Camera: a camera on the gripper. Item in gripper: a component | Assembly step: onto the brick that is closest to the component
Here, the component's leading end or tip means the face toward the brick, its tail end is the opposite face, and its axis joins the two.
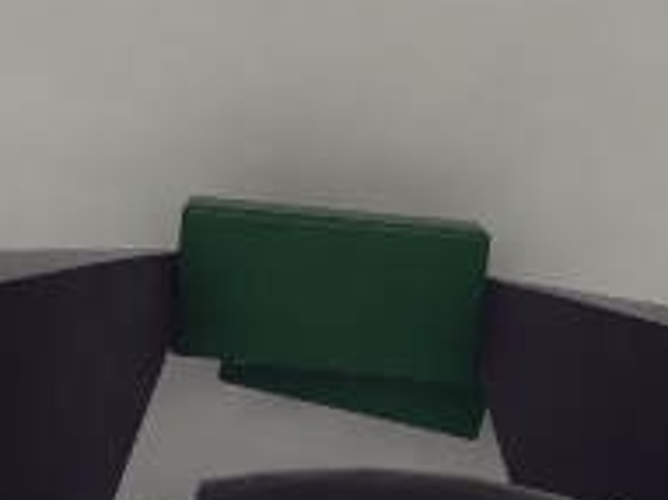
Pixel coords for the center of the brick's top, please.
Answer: (364, 353)

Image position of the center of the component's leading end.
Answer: (328, 279)

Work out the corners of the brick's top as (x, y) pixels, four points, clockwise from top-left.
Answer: (245, 256), (517, 321), (478, 446), (213, 384)

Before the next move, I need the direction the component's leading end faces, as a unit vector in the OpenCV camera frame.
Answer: [0.02, -0.07, 1.00]

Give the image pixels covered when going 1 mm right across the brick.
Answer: 6.5

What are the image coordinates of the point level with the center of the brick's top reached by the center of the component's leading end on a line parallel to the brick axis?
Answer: (328, 259)

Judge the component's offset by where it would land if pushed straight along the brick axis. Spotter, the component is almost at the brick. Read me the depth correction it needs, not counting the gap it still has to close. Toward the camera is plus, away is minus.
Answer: -15.7 mm

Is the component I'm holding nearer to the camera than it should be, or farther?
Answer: It's nearer than it should be.

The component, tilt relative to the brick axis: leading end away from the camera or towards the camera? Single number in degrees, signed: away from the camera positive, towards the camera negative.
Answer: 6

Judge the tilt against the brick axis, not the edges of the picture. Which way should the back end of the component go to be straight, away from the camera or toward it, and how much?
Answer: Away from the camera, 6 degrees.

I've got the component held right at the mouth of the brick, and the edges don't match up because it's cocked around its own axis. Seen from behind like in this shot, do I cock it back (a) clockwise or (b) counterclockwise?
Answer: a

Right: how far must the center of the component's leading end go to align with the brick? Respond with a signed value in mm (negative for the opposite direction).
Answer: 4.6

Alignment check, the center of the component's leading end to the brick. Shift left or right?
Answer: right
